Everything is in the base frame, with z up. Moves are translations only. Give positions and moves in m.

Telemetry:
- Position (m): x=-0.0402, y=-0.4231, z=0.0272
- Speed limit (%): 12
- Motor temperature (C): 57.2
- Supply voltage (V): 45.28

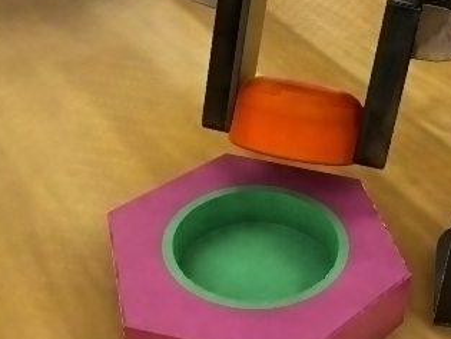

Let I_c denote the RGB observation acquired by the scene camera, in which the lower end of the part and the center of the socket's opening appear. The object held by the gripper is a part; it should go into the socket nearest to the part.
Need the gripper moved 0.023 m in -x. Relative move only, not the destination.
x=-0.0230, y=0.0000, z=0.0000
